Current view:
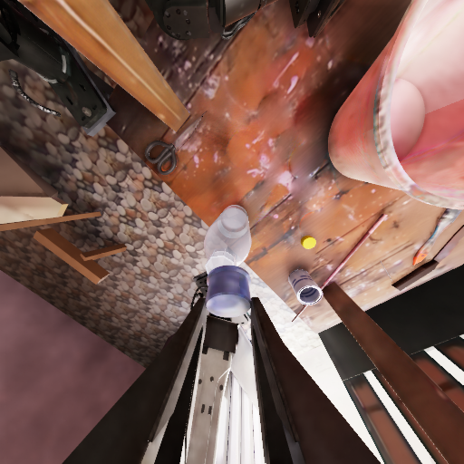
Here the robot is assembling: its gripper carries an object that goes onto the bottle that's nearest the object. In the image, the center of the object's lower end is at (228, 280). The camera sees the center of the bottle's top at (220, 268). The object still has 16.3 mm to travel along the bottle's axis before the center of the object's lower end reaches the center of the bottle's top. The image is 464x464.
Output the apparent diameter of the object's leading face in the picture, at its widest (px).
44 px
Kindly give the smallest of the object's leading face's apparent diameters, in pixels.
27 px
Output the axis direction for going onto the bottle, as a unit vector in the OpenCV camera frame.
[0.08, -0.31, 0.95]
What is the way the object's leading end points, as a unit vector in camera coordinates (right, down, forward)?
[0.00, -0.56, 0.83]
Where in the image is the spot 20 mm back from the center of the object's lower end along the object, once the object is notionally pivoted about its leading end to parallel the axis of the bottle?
(225, 301)
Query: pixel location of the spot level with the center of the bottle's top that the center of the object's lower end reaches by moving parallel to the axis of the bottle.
(230, 268)
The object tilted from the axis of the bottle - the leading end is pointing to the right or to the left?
Left
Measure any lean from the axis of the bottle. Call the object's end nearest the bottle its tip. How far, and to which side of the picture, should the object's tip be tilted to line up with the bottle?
7° to the right
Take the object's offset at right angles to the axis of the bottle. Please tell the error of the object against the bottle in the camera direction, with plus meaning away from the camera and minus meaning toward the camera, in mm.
-3 mm
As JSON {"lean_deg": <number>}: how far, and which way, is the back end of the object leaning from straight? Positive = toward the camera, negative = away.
{"lean_deg": -15}
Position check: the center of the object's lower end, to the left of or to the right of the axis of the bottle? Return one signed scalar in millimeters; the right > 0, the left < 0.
9
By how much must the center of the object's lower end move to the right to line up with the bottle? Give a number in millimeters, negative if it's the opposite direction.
-9
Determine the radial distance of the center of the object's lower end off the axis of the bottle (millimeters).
9 mm
